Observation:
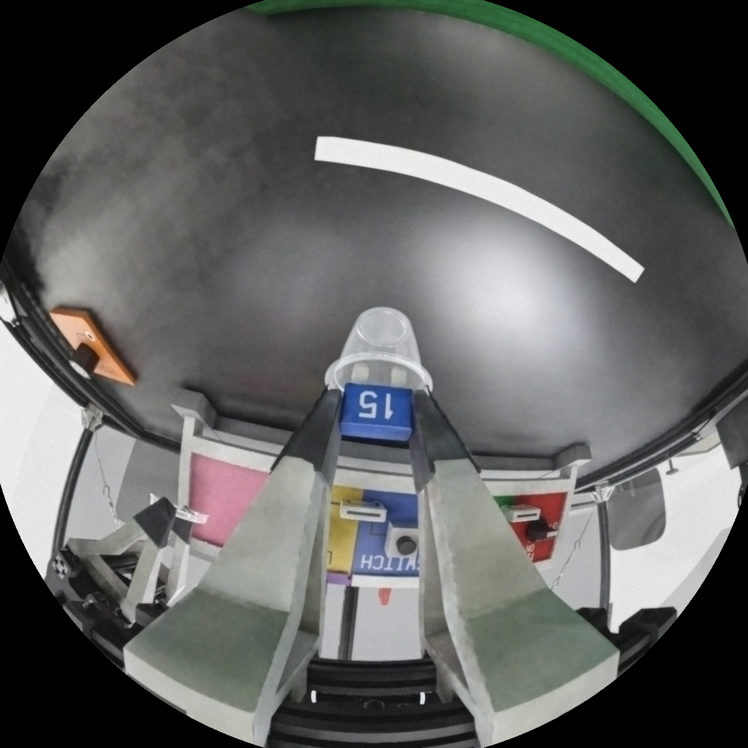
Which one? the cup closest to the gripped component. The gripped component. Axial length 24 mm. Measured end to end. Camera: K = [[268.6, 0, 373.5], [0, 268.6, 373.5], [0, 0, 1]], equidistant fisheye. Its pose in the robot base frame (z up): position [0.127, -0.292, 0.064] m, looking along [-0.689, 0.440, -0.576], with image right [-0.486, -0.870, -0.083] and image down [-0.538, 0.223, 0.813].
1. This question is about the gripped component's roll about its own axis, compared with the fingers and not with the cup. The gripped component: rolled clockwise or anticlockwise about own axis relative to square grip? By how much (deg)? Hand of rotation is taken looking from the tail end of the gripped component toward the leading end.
3 degrees clockwise

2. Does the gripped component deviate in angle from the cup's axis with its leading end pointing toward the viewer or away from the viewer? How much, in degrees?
0 degrees

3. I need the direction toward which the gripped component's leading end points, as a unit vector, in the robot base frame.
[0.00, 0.01, -1.00]

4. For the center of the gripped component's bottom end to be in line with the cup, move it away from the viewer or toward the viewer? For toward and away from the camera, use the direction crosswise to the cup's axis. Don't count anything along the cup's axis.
away

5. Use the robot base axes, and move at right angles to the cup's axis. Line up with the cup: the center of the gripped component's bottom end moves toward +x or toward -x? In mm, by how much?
20.0 mm -x

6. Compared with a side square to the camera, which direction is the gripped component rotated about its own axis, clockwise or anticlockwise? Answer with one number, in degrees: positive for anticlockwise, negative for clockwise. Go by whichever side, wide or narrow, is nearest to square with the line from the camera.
-2

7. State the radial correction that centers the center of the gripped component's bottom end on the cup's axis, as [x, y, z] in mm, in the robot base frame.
[-20.0, 12.1, 0.0]

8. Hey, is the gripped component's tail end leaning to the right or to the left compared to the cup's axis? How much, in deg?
0 degrees
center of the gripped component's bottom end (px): (380, 364)
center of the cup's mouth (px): (378, 389)
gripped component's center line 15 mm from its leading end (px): (377, 405)
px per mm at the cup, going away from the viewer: 1.3
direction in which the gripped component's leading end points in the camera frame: [0.08, -0.81, 0.58]
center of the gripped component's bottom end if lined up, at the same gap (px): (377, 400)
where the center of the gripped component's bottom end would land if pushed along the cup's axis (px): (381, 352)
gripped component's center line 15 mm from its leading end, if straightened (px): (376, 405)
